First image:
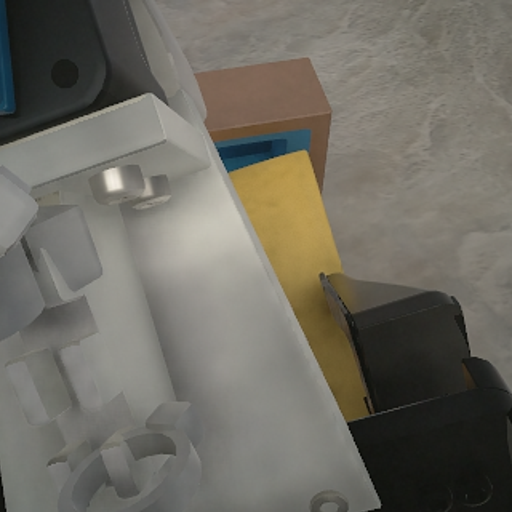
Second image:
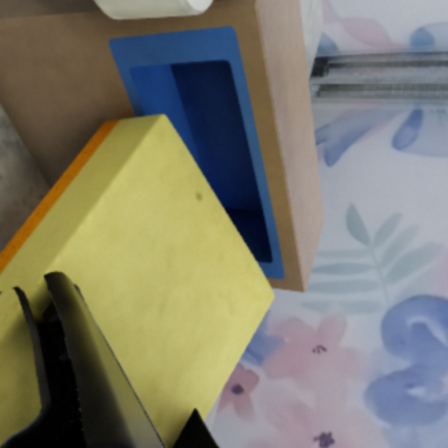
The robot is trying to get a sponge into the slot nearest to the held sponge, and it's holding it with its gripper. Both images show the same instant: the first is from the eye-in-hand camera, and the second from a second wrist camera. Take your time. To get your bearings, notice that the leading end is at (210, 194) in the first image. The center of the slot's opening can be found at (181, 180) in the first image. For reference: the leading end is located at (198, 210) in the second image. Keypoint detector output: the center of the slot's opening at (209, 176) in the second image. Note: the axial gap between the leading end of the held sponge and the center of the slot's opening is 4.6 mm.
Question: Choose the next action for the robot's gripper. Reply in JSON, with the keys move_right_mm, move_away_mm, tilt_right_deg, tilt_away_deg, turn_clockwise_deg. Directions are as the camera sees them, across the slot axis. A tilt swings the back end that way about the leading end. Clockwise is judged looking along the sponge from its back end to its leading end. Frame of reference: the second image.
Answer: {"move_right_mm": -0.4, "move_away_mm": -9.5, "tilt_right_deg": 11, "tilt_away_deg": -7, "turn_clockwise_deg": 14}
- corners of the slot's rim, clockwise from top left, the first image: (61, 172), (287, 136), (285, 188), (81, 222)
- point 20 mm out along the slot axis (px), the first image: (190, 226)
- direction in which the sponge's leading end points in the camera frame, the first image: [-0.24, -0.91, 0.34]
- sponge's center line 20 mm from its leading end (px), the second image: (159, 269)
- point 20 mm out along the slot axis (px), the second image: (186, 237)
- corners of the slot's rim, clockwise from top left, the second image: (126, 63), (229, 60), (274, 263), (196, 254)
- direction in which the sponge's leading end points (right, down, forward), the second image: [0.54, -0.76, 0.36]
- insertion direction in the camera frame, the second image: [0.36, -0.79, 0.50]
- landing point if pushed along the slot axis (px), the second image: (203, 197)
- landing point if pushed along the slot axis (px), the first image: (207, 184)

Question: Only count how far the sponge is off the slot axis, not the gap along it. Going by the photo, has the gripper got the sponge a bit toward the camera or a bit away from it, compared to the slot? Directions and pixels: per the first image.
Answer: A bit away from the camera, 4.2 mm.
